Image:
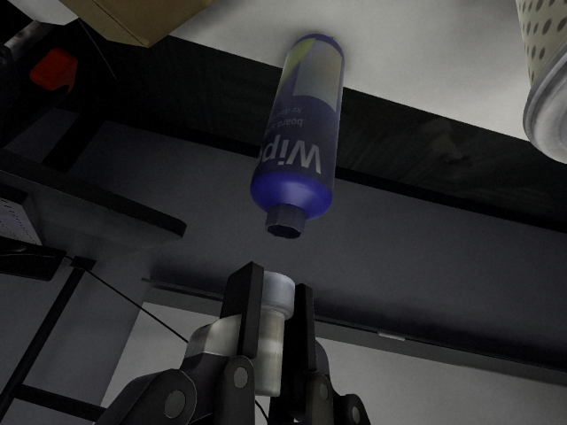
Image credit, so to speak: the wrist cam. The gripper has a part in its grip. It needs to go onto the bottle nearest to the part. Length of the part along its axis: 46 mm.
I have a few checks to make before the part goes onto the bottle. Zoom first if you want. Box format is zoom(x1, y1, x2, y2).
zoom(140, 175, 390, 425)
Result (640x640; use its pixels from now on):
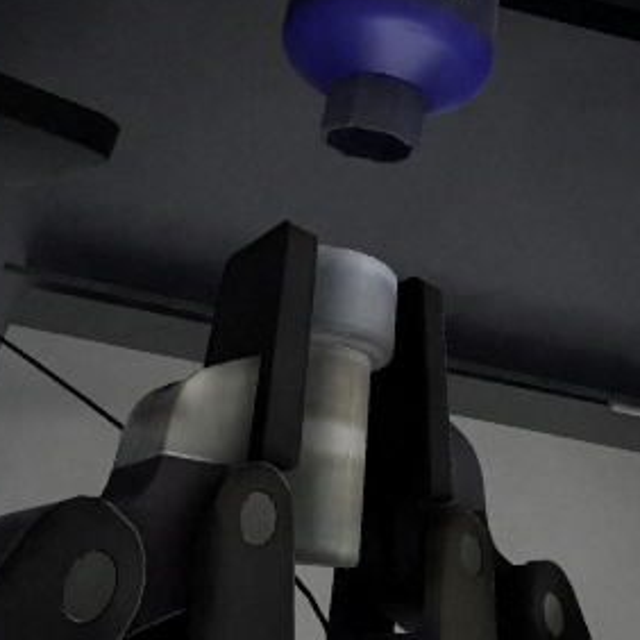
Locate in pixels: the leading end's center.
[327, 277]
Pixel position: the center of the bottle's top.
[367, 145]
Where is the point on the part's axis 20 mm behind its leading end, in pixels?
[315, 382]
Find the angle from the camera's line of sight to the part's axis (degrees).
67.0
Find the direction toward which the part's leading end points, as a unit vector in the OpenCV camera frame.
[0.06, -0.75, 0.65]
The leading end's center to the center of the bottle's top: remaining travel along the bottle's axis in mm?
29.1 mm
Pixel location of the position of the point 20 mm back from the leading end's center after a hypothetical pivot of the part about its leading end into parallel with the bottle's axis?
[304, 384]
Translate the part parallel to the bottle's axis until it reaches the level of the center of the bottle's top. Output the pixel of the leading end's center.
[354, 146]
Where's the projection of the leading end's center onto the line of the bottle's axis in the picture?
[341, 278]
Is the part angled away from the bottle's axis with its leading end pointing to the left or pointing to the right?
left
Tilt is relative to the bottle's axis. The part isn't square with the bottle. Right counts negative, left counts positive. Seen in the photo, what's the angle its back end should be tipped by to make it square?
5.2°
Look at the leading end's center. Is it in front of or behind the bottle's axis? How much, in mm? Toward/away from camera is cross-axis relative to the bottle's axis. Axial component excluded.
2.2 mm behind
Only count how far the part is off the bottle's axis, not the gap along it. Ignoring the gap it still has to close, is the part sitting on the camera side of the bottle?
No
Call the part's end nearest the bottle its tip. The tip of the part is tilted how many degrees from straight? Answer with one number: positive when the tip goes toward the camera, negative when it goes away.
-15.7°
